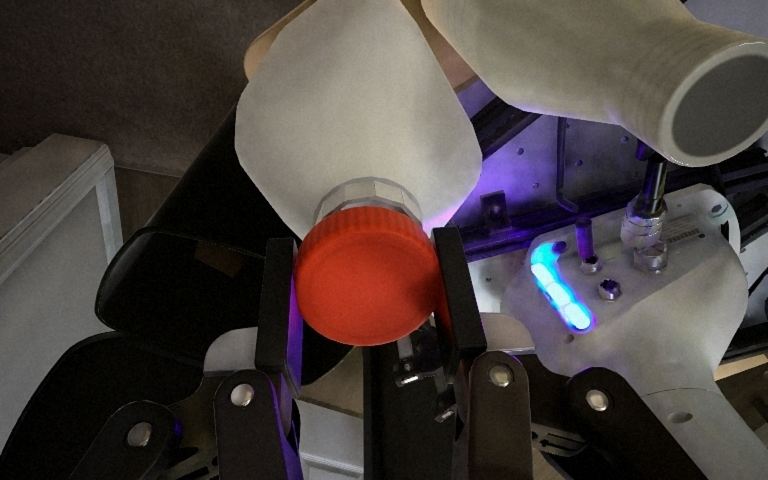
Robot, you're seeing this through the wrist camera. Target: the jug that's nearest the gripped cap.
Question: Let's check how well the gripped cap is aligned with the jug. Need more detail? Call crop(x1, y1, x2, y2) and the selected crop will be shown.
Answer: crop(270, 140, 470, 340)
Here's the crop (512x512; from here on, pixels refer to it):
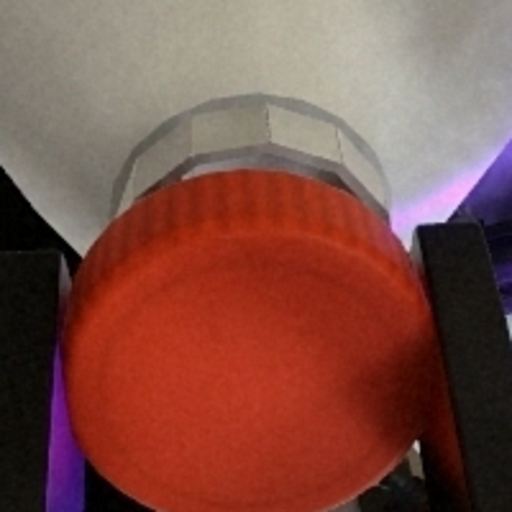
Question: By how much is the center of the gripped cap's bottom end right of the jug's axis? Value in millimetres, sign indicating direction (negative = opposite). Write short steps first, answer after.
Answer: Leading end at [246, 321], jug at [257, 267]
Gap along the axis ≈ 10.3 mm
Pushed straight on, it lands at [243, 267]
Its miss has a component of 13.6 px left
Scale that way ≈ 8.3 px/mm
Offset = 13.6 / 8.3 = 1.6 mm
So: -1.6
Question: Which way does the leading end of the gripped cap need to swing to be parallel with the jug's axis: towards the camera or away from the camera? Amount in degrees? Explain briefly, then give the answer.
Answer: Leading end at [246, 321]
10 mm back along its center line: [250, 375]
If it were straight, that would be at [249, 381]
The difference has a component of 6.4 px towards the camera
At about 7.05 px/mm, that's 6.4 / 7.05 = 0.9 mm
Its back end leans asin(0.9 / 10) = 5° that way, so its leading end points away from the camera
So: Towards, 5 degrees
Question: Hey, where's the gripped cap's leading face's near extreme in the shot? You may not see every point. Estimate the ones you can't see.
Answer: [235, 162]
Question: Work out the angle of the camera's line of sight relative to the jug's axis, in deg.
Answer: 37 degrees
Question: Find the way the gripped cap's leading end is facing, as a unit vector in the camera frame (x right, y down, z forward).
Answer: [-0.08, -0.51, 0.86]
